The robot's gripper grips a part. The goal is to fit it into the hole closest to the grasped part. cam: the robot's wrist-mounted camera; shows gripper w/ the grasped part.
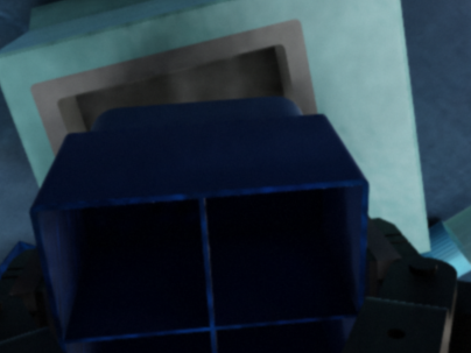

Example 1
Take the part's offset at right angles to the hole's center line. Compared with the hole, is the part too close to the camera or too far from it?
Too far
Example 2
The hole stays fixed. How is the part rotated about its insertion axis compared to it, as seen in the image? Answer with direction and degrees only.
clockwise 10 degrees
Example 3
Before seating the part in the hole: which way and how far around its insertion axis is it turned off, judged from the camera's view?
clockwise 10°
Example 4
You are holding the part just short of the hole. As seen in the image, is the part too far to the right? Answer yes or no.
Yes
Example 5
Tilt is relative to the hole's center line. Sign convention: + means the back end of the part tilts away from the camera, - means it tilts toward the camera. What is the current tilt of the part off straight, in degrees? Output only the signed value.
+3
